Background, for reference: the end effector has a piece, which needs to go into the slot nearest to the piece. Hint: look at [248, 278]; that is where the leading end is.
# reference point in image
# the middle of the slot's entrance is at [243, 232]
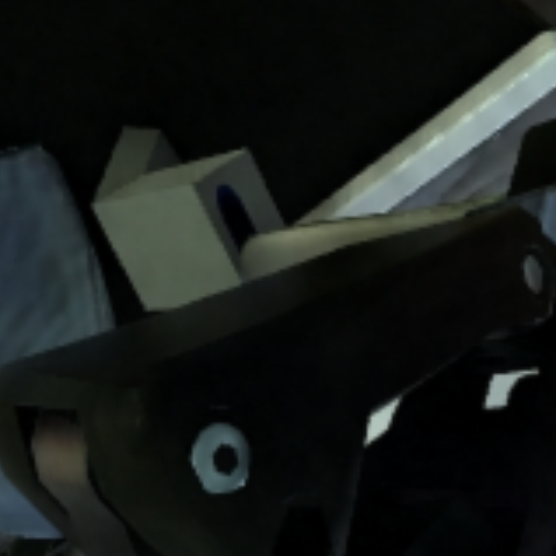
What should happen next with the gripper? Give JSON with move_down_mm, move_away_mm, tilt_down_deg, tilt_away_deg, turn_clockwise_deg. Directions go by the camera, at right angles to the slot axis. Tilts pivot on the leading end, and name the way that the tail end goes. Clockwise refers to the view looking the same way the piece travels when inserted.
{"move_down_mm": -11.3, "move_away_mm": 4.7, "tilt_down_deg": 4, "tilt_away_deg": -2, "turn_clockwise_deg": 0}
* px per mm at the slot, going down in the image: 4.0
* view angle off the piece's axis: 41 degrees
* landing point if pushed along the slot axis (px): [235, 279]
